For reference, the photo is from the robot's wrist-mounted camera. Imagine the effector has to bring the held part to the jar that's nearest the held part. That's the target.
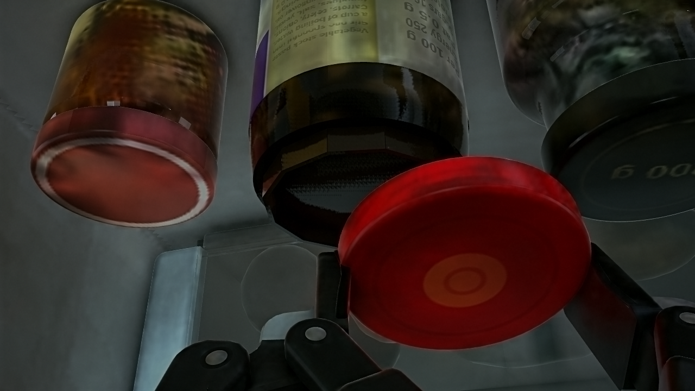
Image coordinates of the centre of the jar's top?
(360, 206)
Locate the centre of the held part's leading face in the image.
(457, 249)
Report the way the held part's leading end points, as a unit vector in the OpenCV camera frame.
[-0.03, -0.67, 0.74]
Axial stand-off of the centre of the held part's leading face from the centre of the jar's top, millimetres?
19 mm
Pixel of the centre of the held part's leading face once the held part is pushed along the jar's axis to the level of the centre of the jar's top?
(449, 190)
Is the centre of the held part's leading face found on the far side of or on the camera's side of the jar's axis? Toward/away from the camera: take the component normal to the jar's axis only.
Camera's side
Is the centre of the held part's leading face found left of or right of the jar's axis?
Right
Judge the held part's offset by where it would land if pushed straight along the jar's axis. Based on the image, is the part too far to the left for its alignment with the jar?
No
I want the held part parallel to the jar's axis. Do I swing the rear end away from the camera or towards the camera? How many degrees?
Away, 16 deg
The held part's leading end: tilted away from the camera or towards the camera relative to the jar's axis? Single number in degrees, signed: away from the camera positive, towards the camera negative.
16
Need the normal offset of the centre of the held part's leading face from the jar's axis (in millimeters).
26 mm
